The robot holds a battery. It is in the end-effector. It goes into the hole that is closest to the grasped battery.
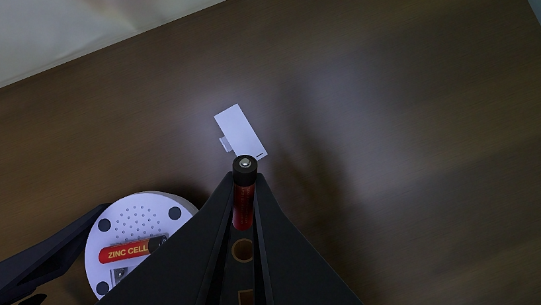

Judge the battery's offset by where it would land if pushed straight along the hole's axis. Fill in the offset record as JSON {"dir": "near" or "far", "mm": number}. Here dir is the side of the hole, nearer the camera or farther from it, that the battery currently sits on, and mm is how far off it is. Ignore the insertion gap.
{"dir": "near", "mm": 3.0}
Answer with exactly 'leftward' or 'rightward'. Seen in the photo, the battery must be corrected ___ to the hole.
rightward
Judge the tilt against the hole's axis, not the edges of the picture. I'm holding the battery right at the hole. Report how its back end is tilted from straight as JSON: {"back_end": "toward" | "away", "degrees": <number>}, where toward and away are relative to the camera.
{"back_end": "toward", "degrees": 8}
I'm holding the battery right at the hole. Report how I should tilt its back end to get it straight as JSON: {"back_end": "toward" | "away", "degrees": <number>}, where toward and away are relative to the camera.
{"back_end": "away", "degrees": 8}
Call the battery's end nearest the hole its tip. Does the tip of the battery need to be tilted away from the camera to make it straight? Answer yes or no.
no
